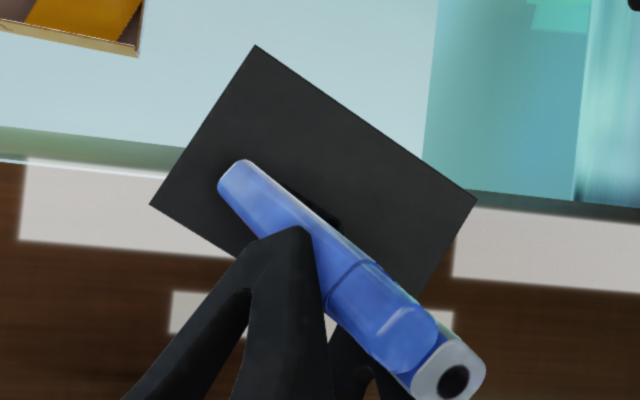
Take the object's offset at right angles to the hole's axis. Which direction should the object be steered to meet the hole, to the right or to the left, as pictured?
It should be steered to the right.

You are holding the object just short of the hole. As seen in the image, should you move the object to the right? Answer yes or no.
Yes

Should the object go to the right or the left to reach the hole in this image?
The right

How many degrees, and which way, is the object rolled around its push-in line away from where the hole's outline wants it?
9° clockwise.

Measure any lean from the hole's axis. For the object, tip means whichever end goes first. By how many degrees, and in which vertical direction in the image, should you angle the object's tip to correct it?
17° down

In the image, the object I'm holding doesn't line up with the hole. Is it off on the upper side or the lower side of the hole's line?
upper

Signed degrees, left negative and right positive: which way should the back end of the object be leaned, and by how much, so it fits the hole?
-14°

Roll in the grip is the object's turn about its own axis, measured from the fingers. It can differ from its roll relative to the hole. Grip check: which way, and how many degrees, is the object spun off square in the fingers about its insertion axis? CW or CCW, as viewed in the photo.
CW 2°
